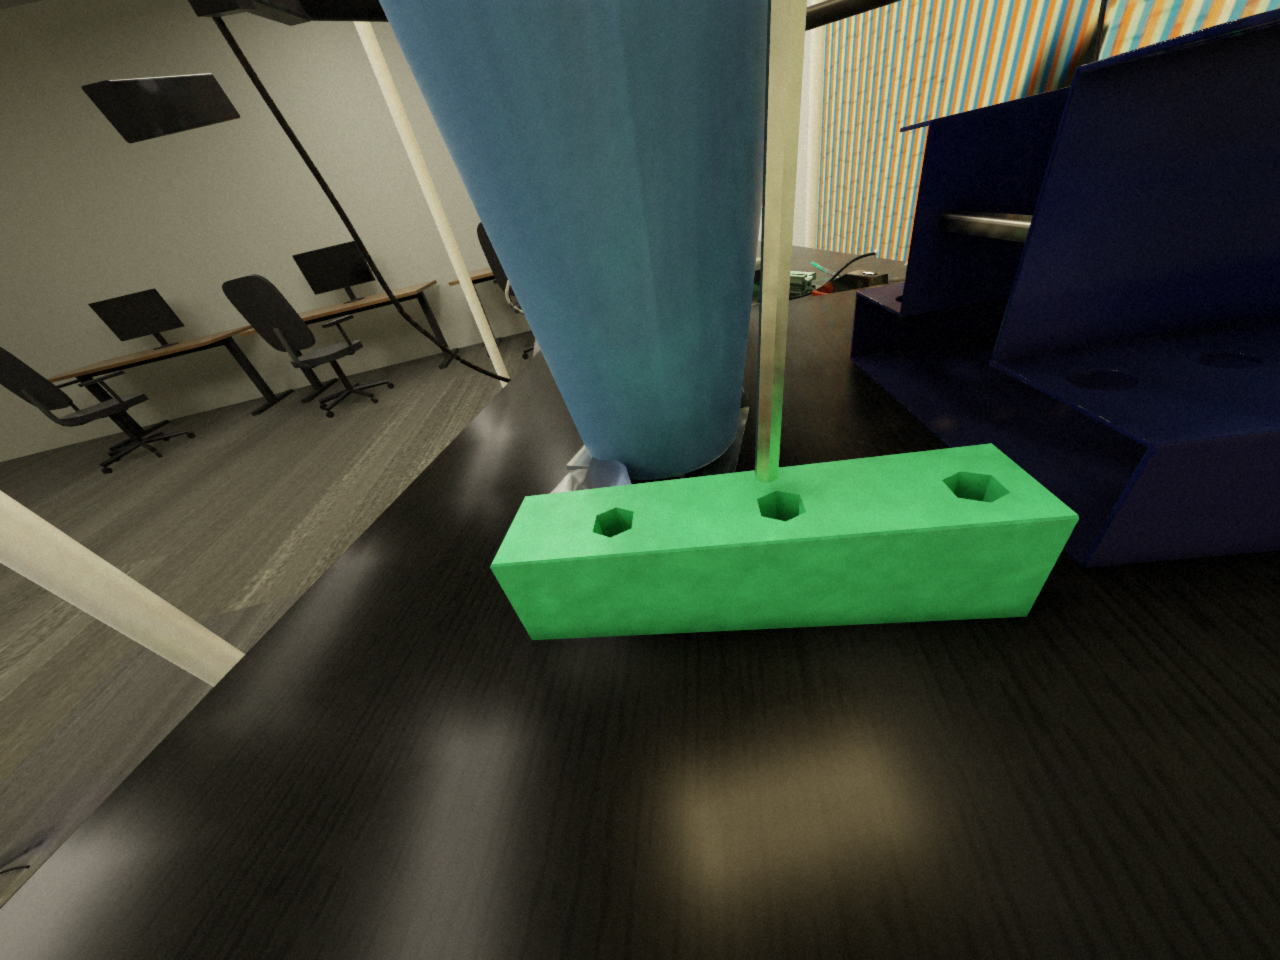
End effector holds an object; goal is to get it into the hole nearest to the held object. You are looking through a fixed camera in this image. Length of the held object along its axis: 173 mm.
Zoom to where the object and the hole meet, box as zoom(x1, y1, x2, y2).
zoom(650, 290, 910, 550)
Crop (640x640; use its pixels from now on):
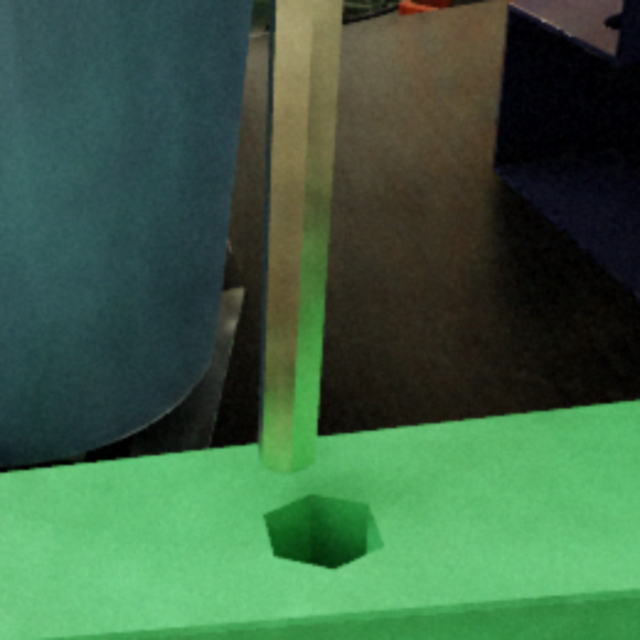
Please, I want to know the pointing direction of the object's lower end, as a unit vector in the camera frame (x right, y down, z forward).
[0.12, 0.84, 0.54]
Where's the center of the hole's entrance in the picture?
(321, 530)
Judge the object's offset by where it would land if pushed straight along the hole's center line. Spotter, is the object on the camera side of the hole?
No
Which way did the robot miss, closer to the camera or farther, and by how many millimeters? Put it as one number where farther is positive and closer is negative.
+4 mm
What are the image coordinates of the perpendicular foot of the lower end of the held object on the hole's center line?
(321, 498)
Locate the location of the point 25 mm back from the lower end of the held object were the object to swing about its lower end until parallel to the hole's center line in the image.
(276, 153)
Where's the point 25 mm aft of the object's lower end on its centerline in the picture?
(303, 145)
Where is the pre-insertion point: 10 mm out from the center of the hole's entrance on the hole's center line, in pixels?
(321, 421)
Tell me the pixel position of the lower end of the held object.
(285, 464)
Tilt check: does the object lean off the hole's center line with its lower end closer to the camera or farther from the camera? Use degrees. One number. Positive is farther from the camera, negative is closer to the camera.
-3
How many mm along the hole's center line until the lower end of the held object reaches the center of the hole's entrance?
3 mm
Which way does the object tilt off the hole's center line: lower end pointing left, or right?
Left
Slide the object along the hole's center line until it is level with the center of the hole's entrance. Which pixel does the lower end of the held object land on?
(286, 495)
